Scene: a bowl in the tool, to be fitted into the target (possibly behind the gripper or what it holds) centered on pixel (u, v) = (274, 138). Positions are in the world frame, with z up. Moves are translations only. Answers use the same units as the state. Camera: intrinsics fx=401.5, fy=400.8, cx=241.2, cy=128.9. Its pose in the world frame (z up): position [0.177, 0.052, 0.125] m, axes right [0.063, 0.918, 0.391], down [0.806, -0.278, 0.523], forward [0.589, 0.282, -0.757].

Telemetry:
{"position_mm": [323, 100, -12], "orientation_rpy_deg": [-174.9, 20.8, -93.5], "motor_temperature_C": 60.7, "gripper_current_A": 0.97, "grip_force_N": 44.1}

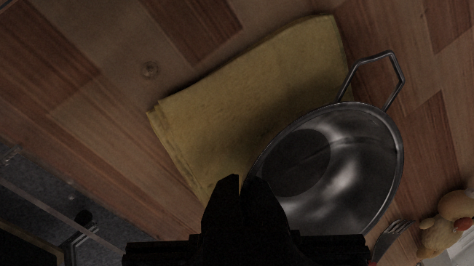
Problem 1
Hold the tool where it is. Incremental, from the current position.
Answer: [0, 0, 0]
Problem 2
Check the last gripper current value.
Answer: 0.97 A
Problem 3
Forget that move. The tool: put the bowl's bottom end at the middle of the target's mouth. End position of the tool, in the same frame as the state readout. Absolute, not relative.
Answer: [304, 89, -17]
